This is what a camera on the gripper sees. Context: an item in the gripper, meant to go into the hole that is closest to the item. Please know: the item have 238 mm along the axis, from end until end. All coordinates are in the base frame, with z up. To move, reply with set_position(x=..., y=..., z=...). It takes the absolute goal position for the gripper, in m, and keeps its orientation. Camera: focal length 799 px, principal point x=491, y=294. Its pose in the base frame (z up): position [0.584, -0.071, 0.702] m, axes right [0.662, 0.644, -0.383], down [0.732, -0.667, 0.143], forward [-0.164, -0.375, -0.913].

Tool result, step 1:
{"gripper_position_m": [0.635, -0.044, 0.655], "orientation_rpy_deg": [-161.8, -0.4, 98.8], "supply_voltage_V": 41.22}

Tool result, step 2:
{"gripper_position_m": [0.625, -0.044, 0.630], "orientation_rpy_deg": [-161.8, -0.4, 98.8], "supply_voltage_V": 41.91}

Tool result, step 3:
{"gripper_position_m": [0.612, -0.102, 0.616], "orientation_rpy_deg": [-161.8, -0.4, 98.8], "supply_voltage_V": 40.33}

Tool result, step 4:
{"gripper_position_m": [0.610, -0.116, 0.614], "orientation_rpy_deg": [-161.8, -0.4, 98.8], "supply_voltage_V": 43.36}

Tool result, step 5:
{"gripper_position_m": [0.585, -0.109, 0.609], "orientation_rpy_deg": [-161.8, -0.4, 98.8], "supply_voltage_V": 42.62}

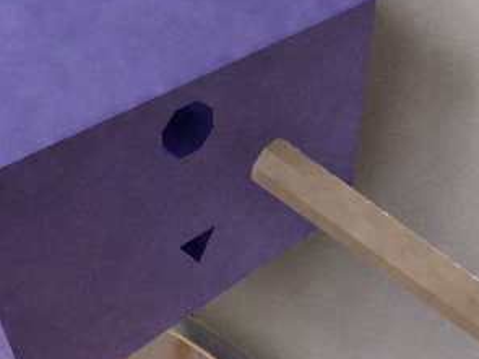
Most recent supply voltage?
42.62 V
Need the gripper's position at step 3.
[0.612, -0.102, 0.616]
